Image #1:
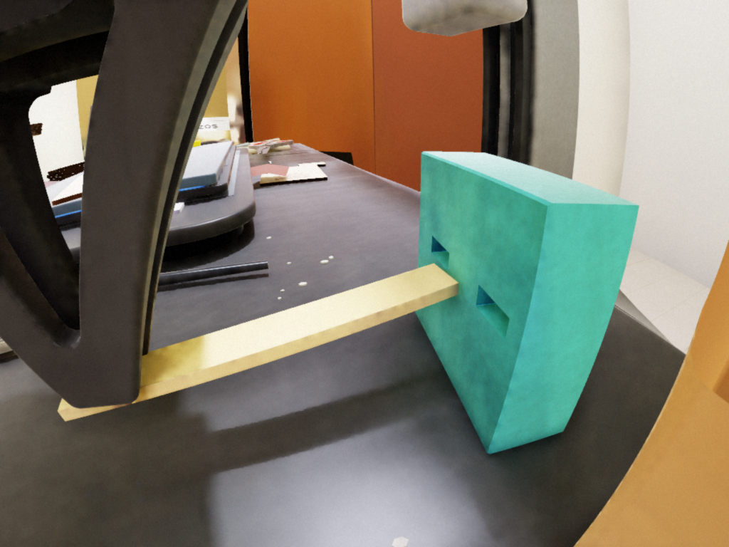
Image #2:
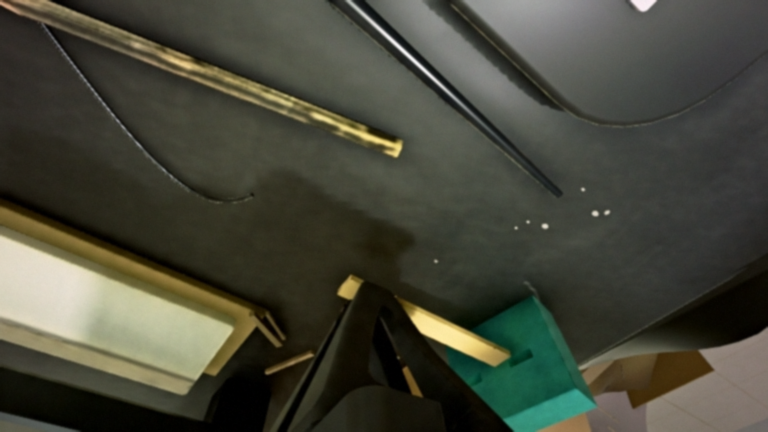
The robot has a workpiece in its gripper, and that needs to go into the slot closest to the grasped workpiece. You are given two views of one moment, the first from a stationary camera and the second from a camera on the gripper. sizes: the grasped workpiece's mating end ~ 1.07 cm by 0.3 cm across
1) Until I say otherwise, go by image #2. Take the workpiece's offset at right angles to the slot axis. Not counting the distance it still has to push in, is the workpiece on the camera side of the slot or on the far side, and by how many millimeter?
On the far side, 7 mm.
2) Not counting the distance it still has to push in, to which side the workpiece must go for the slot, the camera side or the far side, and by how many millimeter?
To the camera side, 7 mm.
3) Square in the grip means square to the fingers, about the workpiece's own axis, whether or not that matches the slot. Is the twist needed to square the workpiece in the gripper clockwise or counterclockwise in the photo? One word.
counterclockwise
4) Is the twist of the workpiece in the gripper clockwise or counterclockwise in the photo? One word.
clockwise
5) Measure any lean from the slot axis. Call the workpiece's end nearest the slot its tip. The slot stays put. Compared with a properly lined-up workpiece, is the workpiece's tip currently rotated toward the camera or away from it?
The tip is rotated 13° toward the camera.
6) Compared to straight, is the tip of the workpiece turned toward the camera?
Yes
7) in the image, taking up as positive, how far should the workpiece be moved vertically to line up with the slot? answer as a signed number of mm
+6 mm
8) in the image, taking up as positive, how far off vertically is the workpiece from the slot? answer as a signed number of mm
-6 mm
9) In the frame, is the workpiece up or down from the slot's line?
It's down from the line in the frame.
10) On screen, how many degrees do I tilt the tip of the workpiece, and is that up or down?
11°, down
